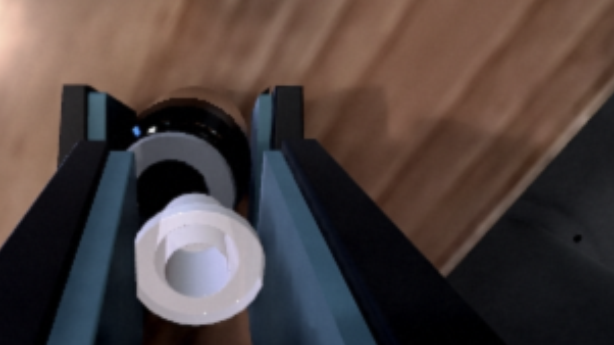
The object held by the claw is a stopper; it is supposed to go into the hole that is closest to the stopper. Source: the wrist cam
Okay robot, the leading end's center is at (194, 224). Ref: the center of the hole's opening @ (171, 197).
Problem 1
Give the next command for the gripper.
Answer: Swing the stopper's tail end 8 degrees left and 7 degrees towards the camera, pivoting on its leading end. Shift the stopper 4 mm left and 2 mm towards the camera. Then guide it straight in.
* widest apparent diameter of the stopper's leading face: 70 px
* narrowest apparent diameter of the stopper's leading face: 61 px
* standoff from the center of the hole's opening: 3 mm
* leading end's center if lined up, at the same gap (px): (169, 203)
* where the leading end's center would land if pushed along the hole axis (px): (195, 217)
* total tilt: 11 degrees
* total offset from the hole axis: 5 mm
